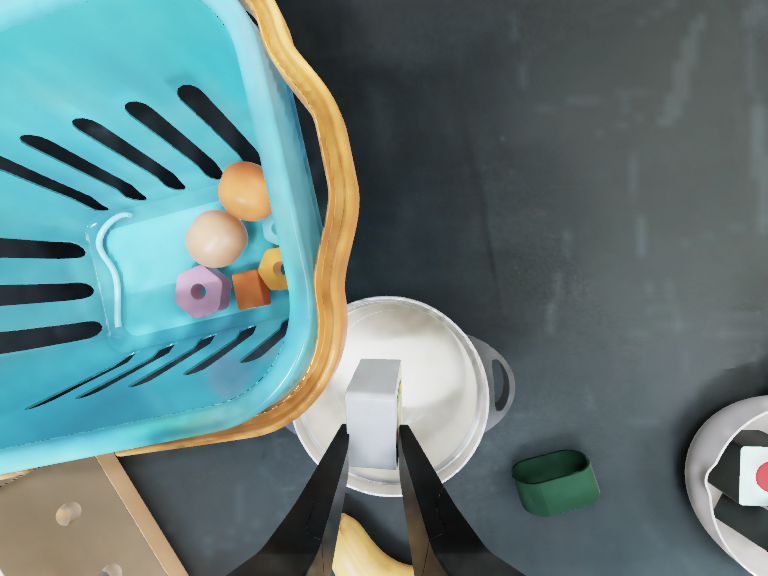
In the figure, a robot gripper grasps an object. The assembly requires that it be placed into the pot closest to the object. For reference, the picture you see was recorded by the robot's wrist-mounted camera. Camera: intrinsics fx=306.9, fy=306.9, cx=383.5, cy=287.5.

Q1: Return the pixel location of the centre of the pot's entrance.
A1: x=385, y=397
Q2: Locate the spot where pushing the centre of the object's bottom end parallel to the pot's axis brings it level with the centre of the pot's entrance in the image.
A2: x=384, y=383
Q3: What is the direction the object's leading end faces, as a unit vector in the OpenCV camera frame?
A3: [0.13, -0.21, 0.97]
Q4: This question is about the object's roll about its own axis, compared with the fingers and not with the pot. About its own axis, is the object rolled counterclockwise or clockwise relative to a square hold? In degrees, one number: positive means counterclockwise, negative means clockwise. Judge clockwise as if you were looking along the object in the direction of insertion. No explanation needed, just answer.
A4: 4
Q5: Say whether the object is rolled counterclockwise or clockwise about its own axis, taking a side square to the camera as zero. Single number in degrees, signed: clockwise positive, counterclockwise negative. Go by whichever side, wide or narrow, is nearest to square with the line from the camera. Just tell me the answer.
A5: -15
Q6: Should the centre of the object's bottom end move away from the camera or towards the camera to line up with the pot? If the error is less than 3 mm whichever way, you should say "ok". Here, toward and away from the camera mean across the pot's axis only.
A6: Away
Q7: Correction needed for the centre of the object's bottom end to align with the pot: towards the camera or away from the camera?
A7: Away
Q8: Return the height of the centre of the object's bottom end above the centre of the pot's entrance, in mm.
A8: 9.8
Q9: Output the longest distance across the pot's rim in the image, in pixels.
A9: 199
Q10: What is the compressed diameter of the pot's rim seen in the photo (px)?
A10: 191
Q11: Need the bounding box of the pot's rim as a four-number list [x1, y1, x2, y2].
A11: [291, 299, 486, 494]
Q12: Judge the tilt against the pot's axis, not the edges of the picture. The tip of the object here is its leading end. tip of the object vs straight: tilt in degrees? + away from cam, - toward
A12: -11°
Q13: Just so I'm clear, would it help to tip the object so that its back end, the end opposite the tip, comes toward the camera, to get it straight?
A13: Yes
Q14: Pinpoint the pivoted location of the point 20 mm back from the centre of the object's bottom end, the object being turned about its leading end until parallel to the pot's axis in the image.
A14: x=378, y=403
